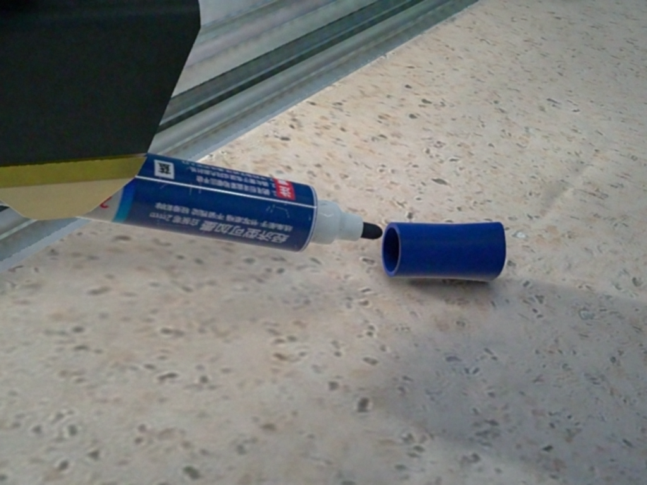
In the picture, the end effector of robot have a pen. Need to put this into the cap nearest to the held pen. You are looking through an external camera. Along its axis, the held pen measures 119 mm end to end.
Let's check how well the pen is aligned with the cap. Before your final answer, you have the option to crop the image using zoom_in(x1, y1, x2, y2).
zoom_in(280, 170, 440, 330)
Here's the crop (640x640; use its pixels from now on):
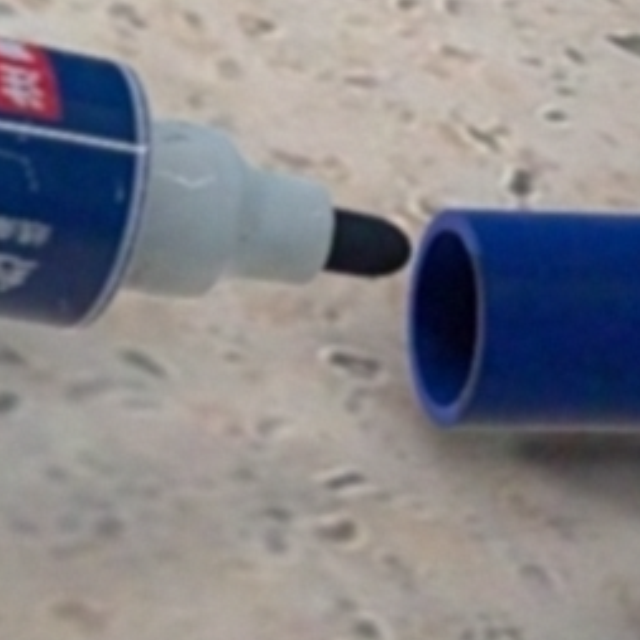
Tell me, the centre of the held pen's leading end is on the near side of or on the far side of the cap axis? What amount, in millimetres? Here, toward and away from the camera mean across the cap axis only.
2.5 mm to the near side
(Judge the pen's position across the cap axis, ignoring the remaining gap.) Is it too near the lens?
Yes
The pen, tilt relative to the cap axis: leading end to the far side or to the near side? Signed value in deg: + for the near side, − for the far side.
-6
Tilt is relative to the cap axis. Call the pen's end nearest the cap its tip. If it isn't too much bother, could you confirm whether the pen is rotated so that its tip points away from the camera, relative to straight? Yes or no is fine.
Yes
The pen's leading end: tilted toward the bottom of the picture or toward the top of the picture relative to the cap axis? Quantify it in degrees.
8 degrees down
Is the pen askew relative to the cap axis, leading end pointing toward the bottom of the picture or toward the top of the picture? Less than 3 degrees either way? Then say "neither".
Down
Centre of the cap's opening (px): [444, 318]
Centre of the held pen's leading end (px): [410, 254]
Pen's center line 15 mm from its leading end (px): [214, 218]
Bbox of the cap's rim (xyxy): [413, 229, 477, 407]
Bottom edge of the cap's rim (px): [442, 407]
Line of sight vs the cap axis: 69 degrees
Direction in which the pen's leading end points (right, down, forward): [0.91, 0.16, 0.39]
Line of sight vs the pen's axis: 64 degrees
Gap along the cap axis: 3.6 mm
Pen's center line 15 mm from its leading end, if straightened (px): [204, 248]
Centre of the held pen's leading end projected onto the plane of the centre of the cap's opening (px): [459, 255]
